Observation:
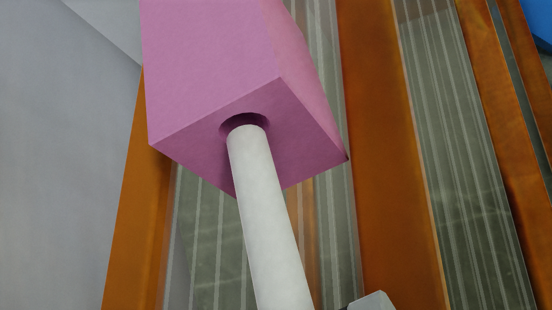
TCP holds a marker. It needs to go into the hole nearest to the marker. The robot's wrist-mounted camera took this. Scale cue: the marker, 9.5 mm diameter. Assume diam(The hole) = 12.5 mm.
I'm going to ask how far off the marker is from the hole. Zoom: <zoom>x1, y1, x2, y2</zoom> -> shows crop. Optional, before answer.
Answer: <zoom>130, 80, 330, 280</zoom>
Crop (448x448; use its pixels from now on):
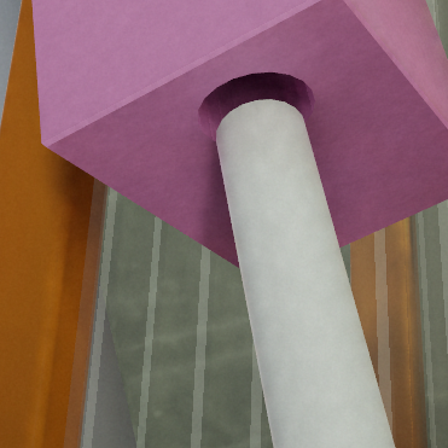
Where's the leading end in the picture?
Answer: (260, 133)
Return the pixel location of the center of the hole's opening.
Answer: (256, 111)
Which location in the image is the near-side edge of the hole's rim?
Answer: (248, 74)
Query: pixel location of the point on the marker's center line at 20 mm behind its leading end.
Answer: (295, 282)
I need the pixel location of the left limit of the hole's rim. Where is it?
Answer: (197, 123)
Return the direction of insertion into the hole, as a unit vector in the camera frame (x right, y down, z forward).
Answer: [-0.21, -0.81, 0.54]
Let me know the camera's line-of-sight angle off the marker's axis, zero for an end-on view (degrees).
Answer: 45
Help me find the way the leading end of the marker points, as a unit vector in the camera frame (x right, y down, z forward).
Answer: [-0.21, -0.71, 0.67]
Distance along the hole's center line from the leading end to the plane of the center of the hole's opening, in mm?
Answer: 1.7 mm
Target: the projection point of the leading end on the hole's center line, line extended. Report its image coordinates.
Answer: (259, 124)
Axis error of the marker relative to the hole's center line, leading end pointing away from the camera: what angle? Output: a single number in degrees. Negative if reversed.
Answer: 9
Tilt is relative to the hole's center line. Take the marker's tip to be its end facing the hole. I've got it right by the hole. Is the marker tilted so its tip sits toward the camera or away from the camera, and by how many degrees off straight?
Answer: Tip away from the camera, 9°
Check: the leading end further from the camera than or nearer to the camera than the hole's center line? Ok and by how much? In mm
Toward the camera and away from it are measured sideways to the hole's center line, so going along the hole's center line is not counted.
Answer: 1.6 mm further
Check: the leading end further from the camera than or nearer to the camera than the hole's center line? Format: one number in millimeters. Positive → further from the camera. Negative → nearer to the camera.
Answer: 1.6
